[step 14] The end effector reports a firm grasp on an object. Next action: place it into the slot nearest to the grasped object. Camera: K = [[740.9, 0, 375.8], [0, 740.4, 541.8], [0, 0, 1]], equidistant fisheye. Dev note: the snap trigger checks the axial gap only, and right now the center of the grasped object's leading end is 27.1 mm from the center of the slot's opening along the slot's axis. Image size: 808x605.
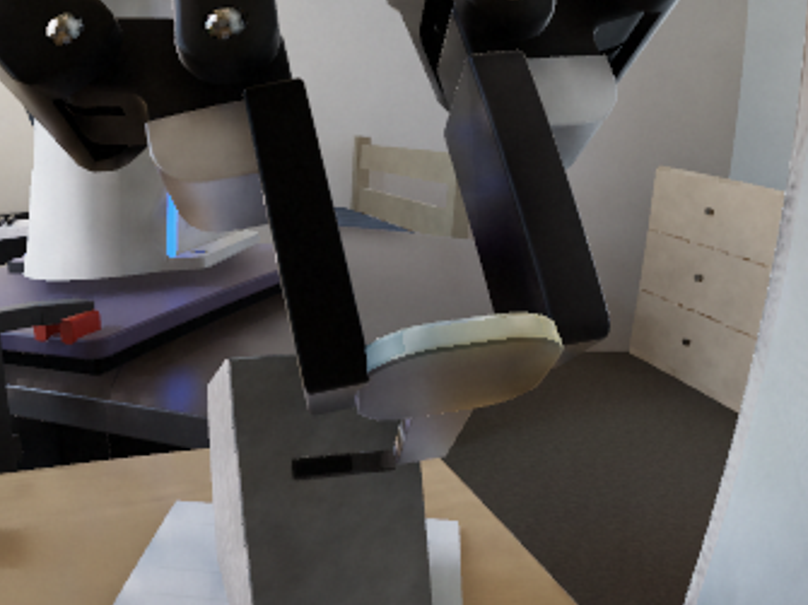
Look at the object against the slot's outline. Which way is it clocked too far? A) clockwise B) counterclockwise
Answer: B

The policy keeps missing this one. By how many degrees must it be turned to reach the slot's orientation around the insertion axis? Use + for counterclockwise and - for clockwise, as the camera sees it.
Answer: -3°

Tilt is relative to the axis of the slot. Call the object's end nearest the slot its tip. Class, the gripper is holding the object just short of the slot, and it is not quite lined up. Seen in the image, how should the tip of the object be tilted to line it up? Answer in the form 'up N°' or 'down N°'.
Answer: up 12°

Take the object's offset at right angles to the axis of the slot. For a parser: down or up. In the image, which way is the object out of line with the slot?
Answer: up

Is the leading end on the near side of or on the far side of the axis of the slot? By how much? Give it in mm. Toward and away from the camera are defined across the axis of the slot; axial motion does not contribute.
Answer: 5.7 mm to the far side

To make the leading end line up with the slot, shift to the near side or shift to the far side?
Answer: near side

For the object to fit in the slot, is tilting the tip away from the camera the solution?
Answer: No

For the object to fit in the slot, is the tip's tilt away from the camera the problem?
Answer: Yes
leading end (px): [419, 452]
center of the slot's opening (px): [344, 464]
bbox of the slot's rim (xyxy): [291, 449, 395, 480]
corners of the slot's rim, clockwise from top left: [291, 458], [394, 449], [395, 470], [293, 480]
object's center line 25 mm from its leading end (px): [436, 410]
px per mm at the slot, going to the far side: 4.8
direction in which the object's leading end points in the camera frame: [-0.03, 0.10, 0.99]
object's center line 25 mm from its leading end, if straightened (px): [485, 446]
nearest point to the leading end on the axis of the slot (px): [388, 461]
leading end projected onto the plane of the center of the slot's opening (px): [371, 456]
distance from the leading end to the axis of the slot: 5.9 mm
